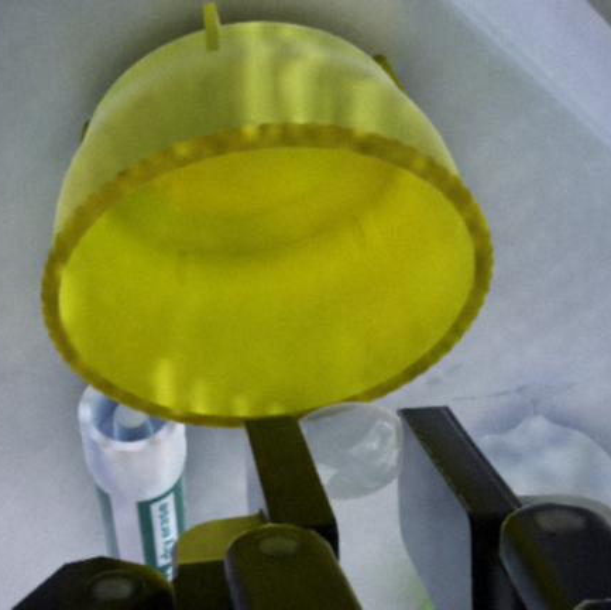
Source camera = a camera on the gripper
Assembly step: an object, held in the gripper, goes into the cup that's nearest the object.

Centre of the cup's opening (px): (266, 303)
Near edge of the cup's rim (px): (237, 153)
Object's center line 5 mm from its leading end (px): (348, 464)
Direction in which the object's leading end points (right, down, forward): [-0.06, -0.72, 0.70]
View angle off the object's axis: 54°
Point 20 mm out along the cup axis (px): (284, 430)
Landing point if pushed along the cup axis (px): (338, 419)
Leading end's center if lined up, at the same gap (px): (269, 322)
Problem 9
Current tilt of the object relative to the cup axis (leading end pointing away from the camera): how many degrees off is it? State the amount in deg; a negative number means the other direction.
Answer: 4
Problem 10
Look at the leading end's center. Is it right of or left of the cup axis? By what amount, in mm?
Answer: Right, 7.3 mm
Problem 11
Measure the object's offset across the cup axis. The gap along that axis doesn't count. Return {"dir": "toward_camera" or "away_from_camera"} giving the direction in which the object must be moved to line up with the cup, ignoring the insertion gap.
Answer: {"dir": "toward_camera"}
